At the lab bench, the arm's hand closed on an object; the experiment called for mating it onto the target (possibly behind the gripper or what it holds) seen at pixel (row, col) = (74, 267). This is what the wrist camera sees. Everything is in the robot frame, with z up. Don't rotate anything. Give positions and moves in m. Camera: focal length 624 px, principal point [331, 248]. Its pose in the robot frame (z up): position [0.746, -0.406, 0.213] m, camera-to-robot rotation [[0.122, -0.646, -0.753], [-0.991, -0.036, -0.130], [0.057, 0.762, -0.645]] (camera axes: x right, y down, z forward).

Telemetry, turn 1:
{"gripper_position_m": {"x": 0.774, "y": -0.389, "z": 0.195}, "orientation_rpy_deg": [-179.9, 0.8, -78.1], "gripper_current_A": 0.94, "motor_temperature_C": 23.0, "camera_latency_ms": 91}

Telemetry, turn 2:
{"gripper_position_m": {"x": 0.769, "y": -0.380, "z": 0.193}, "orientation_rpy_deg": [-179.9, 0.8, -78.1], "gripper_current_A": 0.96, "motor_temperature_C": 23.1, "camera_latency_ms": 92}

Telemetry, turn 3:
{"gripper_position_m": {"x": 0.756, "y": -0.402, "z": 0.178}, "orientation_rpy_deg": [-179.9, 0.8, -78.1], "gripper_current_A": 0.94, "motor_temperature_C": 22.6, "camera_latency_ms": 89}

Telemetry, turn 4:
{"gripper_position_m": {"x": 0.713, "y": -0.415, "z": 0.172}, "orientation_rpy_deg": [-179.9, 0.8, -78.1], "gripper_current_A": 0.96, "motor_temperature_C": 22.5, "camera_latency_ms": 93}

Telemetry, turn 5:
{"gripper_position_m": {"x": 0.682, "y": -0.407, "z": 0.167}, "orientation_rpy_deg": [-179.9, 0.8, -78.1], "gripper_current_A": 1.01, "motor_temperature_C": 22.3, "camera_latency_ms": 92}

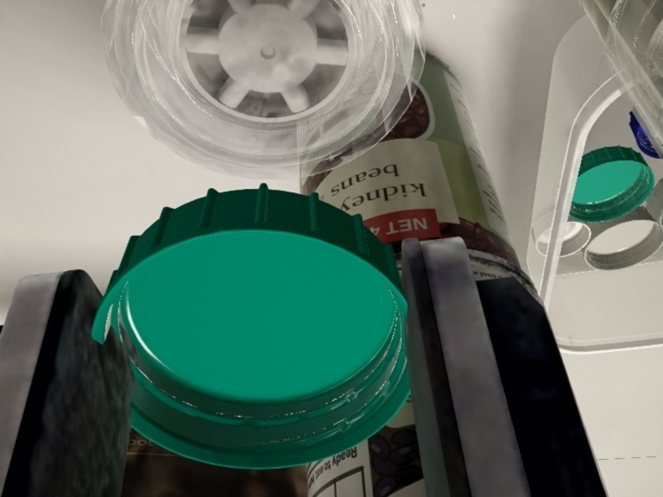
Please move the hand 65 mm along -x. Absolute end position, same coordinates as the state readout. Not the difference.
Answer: {"x": 0.617, "y": -0.407, "z": 0.167}
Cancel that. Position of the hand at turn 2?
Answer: {"x": 0.769, "y": -0.380, "z": 0.193}
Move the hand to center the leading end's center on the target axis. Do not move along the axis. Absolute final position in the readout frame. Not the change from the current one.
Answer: {"x": 0.699, "y": -0.407, "z": 0.167}
